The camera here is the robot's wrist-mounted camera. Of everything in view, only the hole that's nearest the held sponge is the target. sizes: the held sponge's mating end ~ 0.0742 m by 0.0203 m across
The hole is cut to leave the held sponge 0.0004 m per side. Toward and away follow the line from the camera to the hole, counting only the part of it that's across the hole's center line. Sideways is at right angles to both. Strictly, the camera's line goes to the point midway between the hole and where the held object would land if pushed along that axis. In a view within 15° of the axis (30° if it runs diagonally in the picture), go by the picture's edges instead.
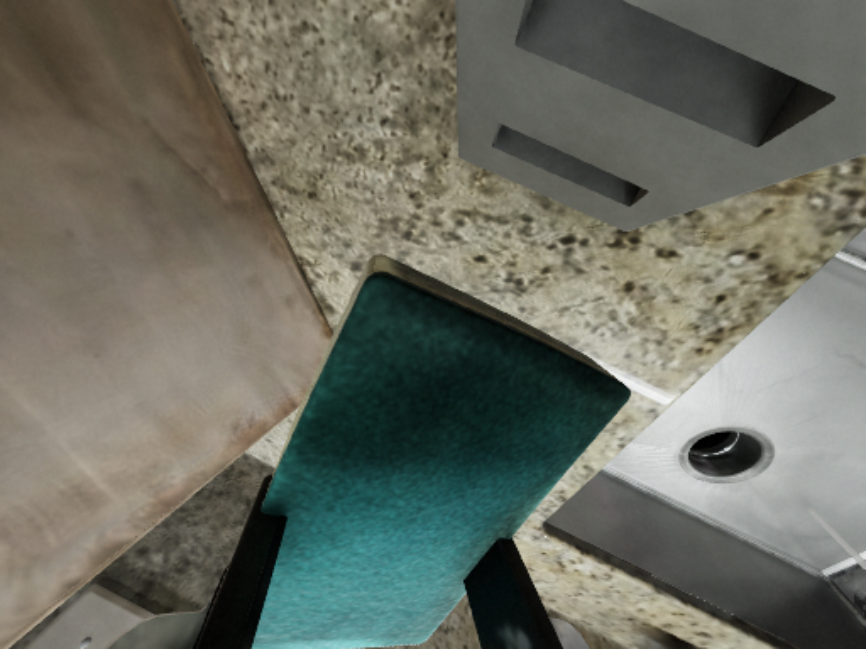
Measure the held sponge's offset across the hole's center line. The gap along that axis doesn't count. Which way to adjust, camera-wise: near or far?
Far.

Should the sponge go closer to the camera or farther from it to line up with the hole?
Farther

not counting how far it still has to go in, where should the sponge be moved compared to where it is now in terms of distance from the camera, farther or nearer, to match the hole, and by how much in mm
farther, 18.6 mm

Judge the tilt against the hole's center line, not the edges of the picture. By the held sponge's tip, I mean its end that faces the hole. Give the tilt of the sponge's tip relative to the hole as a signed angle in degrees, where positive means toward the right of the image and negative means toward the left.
+5°

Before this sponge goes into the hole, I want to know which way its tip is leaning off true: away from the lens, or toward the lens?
Toward the lens
